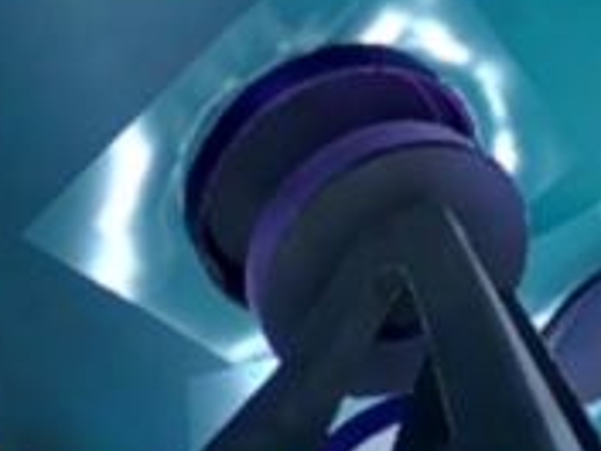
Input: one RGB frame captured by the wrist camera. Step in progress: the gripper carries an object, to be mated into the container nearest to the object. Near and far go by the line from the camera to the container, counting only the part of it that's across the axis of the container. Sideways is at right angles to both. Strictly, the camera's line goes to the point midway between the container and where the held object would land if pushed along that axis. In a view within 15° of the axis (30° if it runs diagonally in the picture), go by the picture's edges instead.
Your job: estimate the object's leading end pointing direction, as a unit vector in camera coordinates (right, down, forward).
[-0.42, -0.40, 0.82]
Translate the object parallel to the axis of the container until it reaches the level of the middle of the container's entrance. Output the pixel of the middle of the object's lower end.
[354, 217]
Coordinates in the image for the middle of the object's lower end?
[379, 250]
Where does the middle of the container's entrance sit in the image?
[346, 203]
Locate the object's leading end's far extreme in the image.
[439, 329]
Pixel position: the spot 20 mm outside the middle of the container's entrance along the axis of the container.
[391, 264]
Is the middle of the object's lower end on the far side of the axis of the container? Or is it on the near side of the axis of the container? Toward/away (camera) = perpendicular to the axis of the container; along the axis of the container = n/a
Far side
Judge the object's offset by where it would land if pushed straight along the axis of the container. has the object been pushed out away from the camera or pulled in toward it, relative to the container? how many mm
pushed out away from the camera, 4.7 mm
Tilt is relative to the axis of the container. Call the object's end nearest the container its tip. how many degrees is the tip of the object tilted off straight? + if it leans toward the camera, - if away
-9°
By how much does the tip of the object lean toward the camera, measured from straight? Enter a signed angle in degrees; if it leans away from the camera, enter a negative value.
-9°
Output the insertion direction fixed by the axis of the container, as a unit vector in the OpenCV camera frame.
[-0.45, -0.53, 0.72]
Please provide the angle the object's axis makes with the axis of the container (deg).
10
